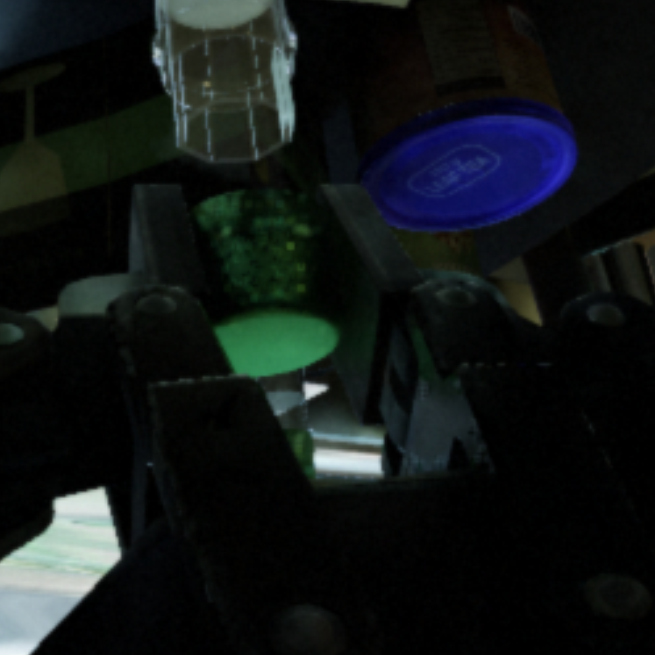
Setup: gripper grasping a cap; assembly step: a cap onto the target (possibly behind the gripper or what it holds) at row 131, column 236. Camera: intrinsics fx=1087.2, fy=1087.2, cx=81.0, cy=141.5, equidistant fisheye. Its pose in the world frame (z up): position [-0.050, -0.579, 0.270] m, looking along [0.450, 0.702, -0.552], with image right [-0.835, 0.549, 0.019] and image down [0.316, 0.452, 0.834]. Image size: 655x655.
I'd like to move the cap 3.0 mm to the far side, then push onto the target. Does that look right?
Yes. It's already straight, so go ahead.

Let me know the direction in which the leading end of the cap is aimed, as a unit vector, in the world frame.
[0.04, 0.02, -1.00]

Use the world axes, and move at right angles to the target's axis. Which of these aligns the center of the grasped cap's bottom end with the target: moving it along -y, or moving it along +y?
+y

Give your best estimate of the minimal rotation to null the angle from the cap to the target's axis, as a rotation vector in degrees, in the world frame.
[-1, 2, 0]

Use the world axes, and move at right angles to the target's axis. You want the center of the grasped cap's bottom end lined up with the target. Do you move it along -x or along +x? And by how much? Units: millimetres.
1.3 mm +x

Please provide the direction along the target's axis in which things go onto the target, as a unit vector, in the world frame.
[0.00, 0.00, -1.00]
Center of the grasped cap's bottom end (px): (248, 231)
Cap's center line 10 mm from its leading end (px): (256, 288)
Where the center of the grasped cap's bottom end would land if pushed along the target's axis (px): (236, 121)
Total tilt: 3°
